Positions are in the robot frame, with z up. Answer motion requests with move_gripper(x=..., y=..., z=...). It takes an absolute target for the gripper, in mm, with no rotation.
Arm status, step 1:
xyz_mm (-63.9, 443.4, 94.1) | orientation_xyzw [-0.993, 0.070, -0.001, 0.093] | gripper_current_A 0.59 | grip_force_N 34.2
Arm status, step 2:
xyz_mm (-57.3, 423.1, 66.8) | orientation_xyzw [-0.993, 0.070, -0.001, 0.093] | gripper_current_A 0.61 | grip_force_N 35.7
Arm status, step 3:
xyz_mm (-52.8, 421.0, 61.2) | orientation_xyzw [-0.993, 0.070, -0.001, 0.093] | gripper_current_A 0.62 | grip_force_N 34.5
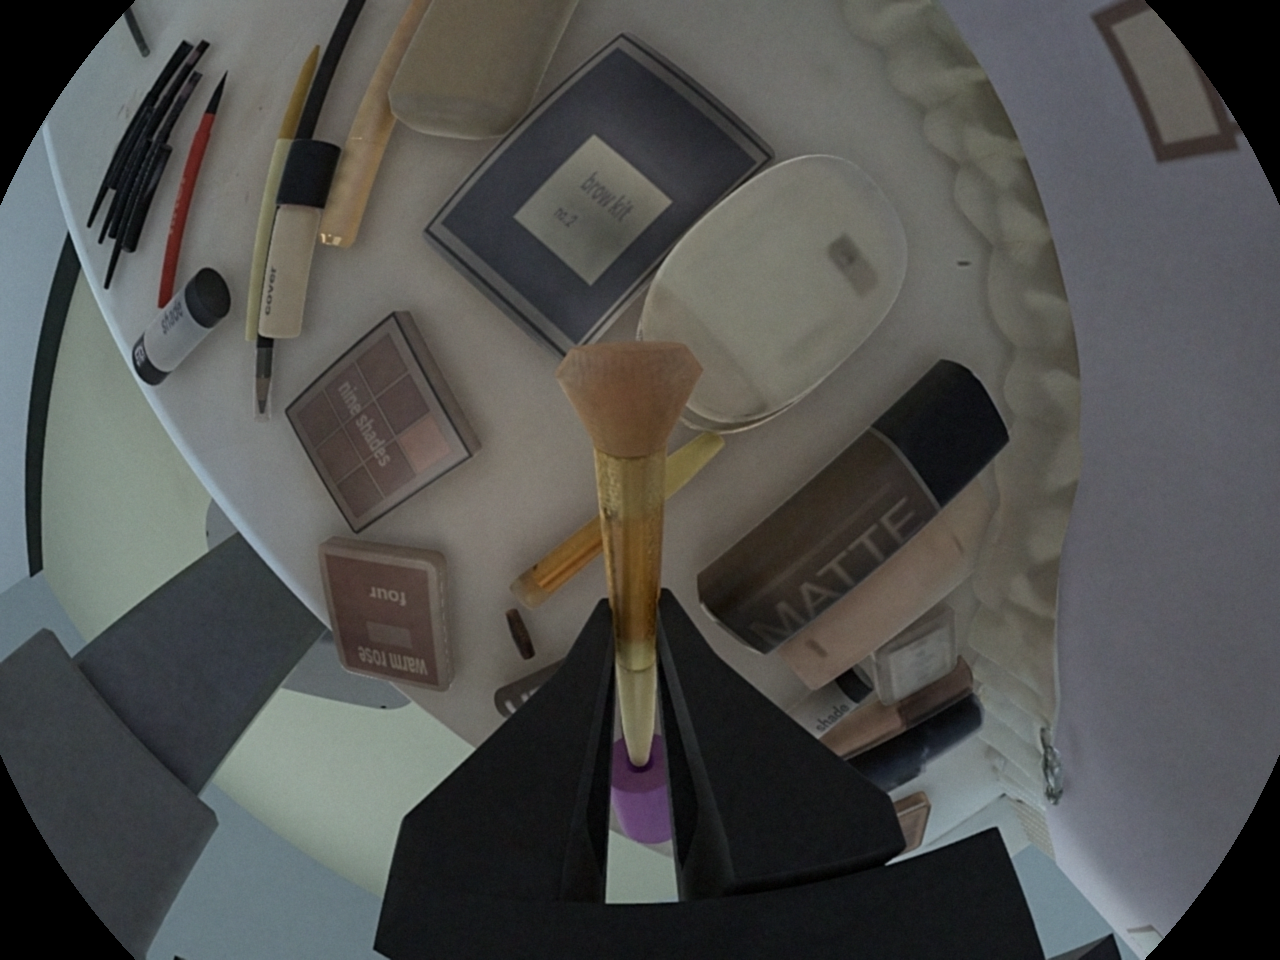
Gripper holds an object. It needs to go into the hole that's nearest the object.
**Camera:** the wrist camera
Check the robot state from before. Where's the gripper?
(-52.8, 421.0, 61.2)
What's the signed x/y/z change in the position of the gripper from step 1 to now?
(11.1, -22.4, -32.9)
